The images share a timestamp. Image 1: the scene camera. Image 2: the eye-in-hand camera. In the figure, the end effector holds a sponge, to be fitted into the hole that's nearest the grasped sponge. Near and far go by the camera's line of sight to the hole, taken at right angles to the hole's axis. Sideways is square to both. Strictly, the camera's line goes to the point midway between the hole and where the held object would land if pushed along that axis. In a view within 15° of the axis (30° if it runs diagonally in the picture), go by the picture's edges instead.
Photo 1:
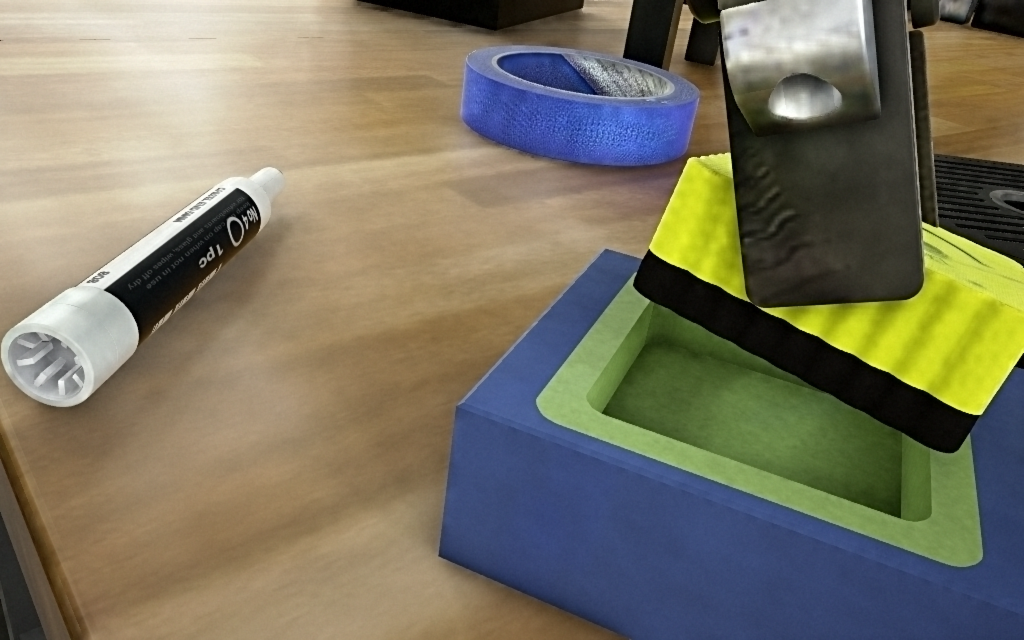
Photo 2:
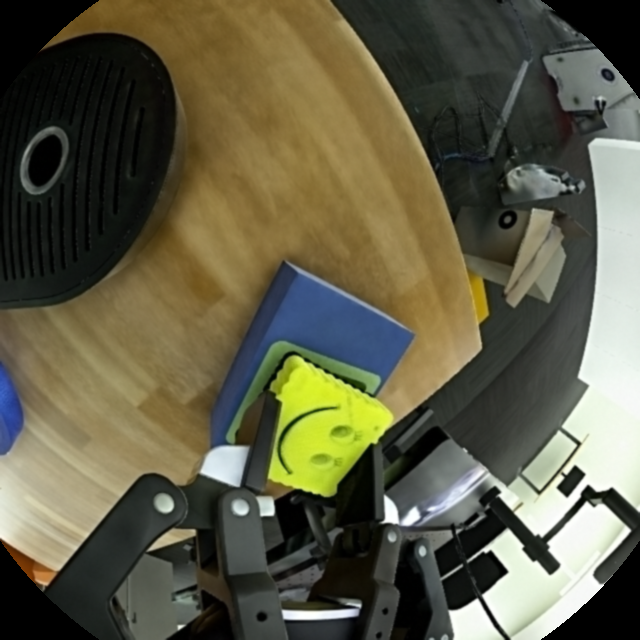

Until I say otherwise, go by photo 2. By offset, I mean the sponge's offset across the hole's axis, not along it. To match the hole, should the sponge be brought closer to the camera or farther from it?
Farther
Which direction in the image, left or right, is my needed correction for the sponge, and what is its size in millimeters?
Right, 0.6 mm
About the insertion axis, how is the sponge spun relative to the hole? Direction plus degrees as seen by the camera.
CW 7°
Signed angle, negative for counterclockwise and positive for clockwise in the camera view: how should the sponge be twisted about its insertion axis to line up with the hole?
-7°
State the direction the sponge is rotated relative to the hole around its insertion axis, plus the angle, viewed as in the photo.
clockwise, 7°
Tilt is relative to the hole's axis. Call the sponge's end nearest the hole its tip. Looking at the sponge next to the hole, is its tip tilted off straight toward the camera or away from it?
Its tip is tilted off away from the camera.
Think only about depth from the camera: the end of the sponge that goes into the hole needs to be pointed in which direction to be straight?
Toward the camera
